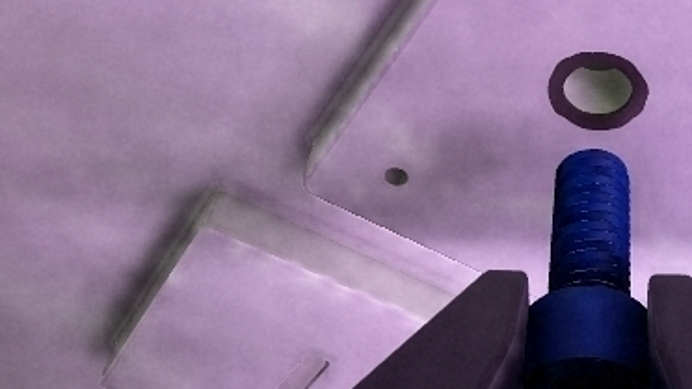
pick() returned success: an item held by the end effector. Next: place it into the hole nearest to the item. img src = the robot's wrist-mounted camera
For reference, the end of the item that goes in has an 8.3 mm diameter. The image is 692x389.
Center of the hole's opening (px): (597, 92)
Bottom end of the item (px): (592, 175)
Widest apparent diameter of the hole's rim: 69 px
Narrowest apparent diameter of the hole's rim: 54 px
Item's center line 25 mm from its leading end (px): (586, 369)
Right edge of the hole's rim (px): (632, 93)
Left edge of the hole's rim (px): (562, 90)
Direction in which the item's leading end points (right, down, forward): [0.02, -0.66, 0.75]
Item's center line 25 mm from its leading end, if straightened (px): (584, 364)
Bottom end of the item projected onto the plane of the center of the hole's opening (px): (596, 76)
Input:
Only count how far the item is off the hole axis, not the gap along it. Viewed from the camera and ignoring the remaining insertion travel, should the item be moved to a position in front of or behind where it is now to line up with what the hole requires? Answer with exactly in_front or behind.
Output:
behind
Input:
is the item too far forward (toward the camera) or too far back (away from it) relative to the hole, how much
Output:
too far forward, 3 mm
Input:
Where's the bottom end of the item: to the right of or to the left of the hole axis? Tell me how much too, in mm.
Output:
0 mm
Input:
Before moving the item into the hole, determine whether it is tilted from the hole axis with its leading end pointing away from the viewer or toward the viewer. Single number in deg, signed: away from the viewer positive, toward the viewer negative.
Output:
-2
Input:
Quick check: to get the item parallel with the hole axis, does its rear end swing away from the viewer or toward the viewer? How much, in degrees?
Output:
Toward, 2 degrees
